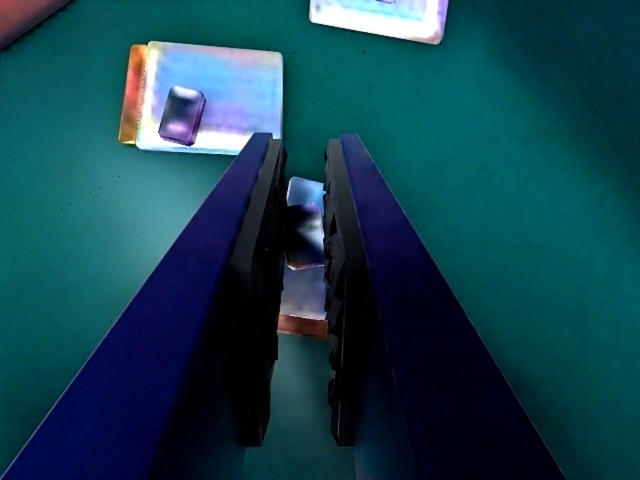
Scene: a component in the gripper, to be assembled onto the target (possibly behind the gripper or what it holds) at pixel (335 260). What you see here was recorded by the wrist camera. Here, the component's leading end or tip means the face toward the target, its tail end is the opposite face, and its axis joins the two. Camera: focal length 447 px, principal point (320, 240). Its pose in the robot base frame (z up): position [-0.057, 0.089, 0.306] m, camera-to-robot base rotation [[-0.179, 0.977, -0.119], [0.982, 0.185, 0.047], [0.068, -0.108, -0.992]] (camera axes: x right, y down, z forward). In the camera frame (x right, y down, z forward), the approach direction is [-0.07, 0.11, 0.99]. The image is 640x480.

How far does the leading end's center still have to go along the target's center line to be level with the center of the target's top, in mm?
Hard to tell when looking along the axis: about 9 to 21 mm. A side view would help.
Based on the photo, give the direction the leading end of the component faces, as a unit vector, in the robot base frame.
[0.02, 0.05, -1.00]
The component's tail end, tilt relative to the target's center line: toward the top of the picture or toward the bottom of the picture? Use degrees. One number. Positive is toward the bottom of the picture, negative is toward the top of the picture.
-2
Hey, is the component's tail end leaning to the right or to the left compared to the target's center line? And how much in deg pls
left, 2 deg
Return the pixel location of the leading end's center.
(303, 237)
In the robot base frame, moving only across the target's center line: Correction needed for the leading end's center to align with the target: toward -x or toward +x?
+x
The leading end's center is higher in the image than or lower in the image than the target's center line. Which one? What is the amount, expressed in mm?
higher, 4 mm
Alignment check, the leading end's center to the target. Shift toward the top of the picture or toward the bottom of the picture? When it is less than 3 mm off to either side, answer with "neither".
down
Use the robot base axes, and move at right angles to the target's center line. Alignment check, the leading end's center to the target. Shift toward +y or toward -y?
+y
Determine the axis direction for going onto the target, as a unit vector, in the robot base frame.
[0.00, 0.00, -1.00]
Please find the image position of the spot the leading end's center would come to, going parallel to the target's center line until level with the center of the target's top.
(302, 243)
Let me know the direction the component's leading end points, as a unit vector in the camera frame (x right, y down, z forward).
[-0.02, 0.14, 0.99]
